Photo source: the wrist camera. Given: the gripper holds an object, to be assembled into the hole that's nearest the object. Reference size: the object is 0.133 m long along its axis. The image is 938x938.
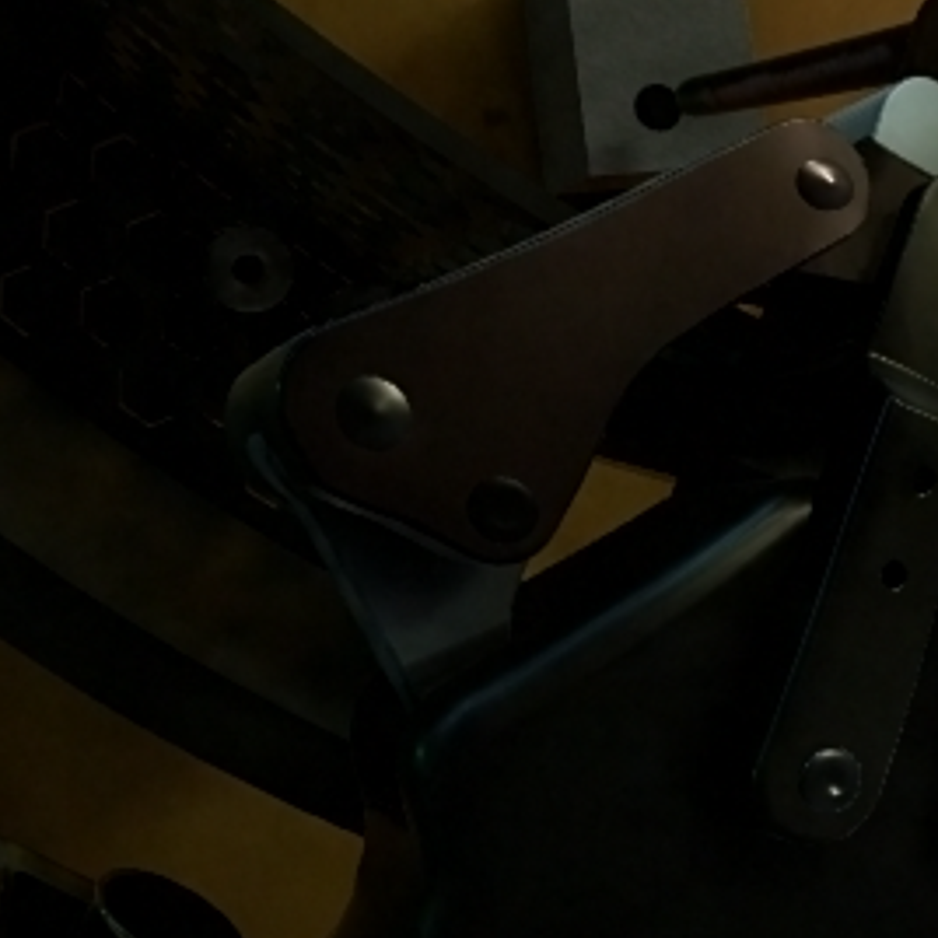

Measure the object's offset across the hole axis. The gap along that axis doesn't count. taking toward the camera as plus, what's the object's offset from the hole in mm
-4 mm
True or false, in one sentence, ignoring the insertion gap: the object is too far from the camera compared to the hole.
True, it is too far from the camera.
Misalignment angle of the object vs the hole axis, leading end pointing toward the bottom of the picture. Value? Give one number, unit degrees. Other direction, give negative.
-6.6
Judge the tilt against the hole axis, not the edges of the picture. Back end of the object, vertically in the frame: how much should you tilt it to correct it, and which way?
6.6°, up
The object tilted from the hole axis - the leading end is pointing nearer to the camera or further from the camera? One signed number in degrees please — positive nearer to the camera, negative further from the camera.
-2.2
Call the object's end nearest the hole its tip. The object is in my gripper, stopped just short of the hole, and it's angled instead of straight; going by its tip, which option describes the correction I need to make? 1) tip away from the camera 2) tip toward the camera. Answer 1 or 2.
2
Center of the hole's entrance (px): (658, 107)
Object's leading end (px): (691, 97)
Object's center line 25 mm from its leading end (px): (745, 87)
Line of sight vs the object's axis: 24.4°
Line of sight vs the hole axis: 24.1°
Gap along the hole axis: 10 mm
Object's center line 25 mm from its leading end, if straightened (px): (742, 72)
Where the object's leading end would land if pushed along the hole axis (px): (674, 106)
